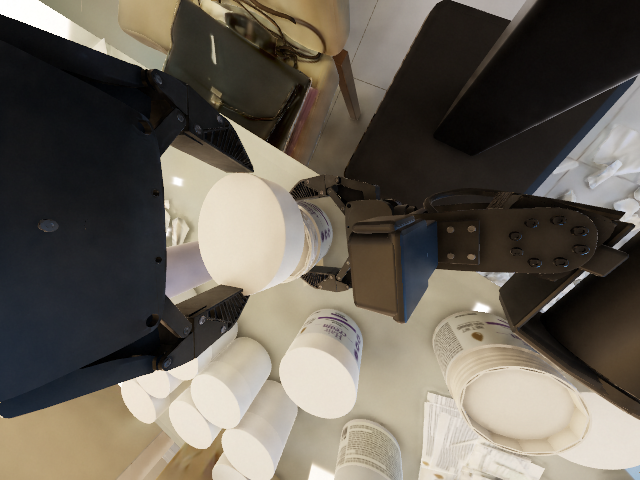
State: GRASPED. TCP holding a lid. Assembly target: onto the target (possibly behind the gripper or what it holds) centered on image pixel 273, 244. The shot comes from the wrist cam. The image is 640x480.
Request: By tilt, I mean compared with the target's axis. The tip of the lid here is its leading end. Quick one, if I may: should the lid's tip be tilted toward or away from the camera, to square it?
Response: Away
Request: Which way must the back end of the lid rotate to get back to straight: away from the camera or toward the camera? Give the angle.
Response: Toward the camera, 5°
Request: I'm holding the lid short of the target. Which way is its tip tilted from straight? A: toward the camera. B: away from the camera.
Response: A
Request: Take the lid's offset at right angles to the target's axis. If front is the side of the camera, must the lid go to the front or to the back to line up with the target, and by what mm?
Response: To the back, 12.2 mm.
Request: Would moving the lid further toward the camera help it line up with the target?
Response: No
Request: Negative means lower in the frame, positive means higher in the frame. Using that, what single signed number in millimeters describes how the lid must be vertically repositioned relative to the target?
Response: -15.0 mm
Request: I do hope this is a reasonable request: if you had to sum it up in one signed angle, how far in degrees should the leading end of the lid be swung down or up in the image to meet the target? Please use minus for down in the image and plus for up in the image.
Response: +10°
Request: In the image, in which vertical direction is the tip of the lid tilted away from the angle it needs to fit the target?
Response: Down
